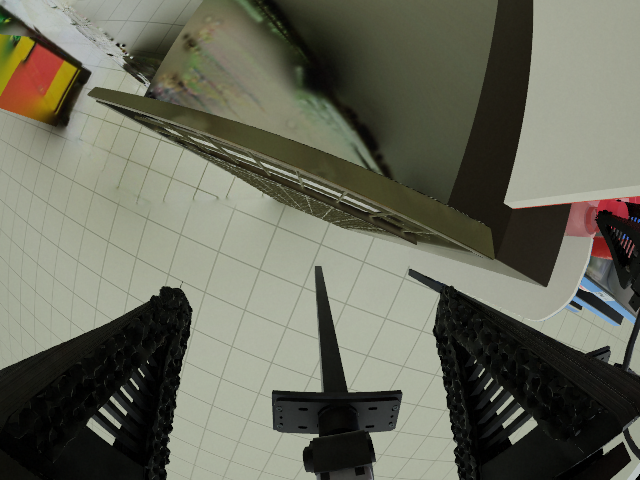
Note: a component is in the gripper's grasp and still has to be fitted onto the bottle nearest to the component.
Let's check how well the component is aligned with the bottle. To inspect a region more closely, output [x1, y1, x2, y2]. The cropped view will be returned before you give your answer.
[540, 170, 640, 270]
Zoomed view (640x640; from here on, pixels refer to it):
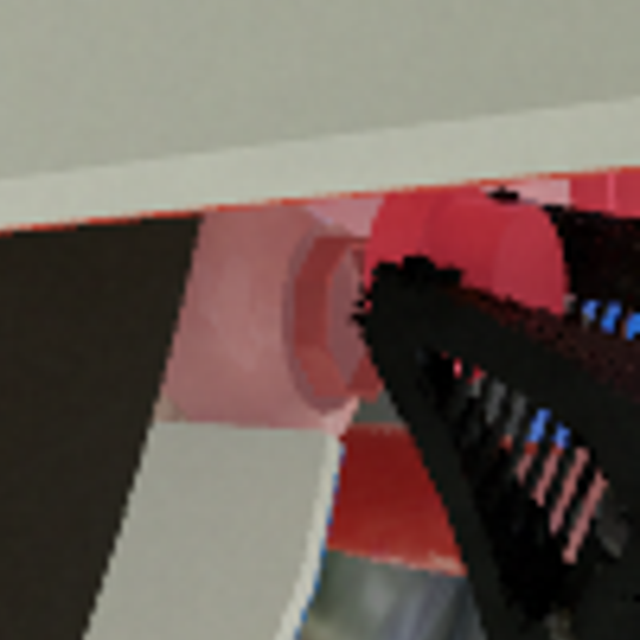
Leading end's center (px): x=417, y=279
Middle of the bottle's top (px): x=364, y=317
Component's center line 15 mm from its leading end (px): x=480, y=286
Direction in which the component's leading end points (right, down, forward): [0.04, -0.14, 0.99]
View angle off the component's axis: 55.2°
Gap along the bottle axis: 14.5 mm
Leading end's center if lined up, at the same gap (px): x=425, y=319
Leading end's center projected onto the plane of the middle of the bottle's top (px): x=357, y=279
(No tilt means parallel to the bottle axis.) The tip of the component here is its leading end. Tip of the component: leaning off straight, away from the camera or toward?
Away
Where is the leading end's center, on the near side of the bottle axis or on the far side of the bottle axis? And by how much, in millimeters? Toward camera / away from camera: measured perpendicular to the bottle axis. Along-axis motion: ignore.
Unclear from this view: probably between 12.0 mm to the near side and 1.0 mm to the near side. A closer look or another angle would help.
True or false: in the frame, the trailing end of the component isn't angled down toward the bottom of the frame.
False
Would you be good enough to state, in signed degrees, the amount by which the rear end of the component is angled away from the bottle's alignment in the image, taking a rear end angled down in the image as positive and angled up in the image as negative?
+3.8°
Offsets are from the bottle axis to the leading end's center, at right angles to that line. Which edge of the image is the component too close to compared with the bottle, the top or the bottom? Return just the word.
top
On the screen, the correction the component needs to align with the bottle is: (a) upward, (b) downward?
(b) downward
